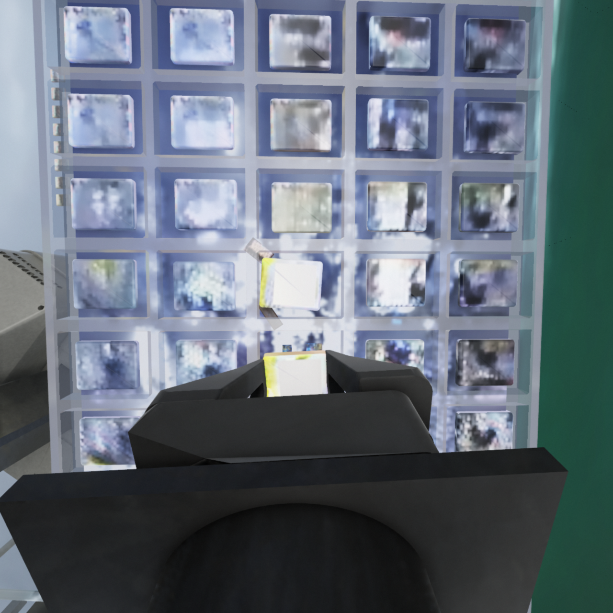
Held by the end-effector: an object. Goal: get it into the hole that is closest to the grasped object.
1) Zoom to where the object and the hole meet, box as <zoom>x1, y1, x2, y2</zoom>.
<zoom>200, 270, 390, 460</zoom>
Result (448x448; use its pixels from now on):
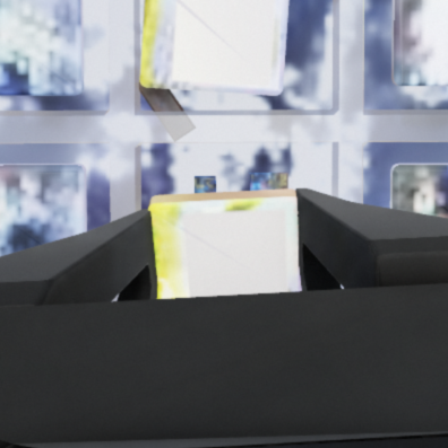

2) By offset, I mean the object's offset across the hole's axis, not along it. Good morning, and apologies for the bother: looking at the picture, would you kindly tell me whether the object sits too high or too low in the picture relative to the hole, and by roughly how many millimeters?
Too low, by 4.0 mm

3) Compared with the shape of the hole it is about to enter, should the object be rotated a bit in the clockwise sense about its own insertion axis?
Yes

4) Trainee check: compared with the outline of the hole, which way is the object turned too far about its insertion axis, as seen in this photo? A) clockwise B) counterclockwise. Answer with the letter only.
B

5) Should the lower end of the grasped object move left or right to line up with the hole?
Right

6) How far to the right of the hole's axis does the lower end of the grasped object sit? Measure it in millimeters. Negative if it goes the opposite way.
-2.4

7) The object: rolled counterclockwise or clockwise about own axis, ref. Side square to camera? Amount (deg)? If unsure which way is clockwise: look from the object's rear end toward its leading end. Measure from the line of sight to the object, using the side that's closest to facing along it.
3° counterclockwise

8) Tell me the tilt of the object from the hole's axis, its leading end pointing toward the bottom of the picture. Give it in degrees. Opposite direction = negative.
-16

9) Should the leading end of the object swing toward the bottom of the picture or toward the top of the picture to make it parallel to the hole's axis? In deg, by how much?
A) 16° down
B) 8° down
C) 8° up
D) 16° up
A
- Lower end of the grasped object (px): [226, 243]
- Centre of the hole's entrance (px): [237, 221]
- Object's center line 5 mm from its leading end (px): [226, 255]
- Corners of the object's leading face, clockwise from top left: [149, 193], [298, 186], [300, 290], [158, 297]
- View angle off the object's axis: 31°

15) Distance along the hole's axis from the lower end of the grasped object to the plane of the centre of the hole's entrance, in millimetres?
Can't tell exactly when looking along the axis: roughly 0 to 9 mm. A look from the side would settle it.
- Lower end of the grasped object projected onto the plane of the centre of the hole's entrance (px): [226, 238]
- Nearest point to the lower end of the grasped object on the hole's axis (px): [237, 225]
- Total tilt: 16°
